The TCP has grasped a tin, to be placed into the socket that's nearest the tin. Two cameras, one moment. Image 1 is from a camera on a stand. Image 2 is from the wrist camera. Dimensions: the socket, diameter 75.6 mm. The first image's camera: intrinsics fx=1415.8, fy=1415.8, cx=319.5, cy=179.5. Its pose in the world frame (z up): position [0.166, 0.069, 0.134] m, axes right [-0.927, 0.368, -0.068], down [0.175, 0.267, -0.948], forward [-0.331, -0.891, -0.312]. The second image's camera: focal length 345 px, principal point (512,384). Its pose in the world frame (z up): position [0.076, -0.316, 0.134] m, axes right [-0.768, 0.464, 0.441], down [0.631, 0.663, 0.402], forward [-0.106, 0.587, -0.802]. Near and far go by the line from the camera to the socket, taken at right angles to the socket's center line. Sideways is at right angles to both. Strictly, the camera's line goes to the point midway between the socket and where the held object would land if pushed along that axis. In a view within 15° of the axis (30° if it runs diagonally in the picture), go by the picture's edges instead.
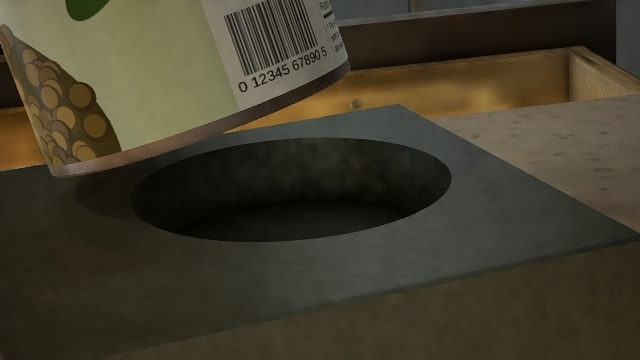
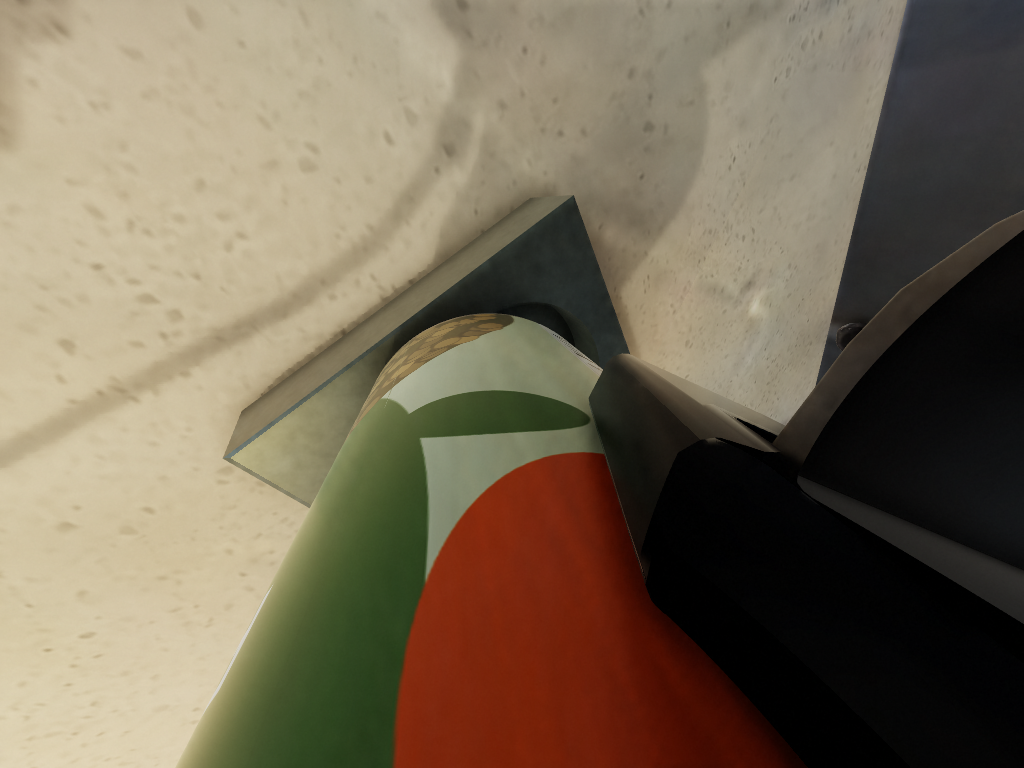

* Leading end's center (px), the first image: (202,120)
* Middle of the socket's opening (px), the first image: (290,184)
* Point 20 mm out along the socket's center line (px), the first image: (284,102)
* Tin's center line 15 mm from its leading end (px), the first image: (180,60)
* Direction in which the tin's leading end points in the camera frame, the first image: [0.32, 0.93, 0.17]
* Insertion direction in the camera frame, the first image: [0.07, 0.95, 0.31]
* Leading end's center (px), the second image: (488,426)
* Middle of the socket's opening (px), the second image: (522,399)
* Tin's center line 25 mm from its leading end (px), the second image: (498,472)
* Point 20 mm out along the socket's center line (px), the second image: (548,424)
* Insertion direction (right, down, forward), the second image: [-0.44, -0.40, 0.80]
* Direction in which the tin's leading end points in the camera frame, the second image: [-0.17, -0.37, 0.91]
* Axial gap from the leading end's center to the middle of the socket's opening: 15.3 mm
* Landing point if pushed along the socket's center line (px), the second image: (472,405)
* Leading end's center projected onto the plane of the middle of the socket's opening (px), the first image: (208,181)
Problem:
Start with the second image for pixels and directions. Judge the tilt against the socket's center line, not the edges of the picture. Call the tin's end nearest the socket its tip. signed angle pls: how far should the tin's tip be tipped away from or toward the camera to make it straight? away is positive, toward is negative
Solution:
-13°
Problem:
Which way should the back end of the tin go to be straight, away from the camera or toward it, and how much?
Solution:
Away from the camera, 13 degrees.
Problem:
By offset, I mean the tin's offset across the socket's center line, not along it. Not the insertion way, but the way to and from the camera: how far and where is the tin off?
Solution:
13.9 mm too close to the camera
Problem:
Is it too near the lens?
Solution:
Yes
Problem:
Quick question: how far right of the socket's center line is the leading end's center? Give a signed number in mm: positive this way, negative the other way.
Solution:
-15.4
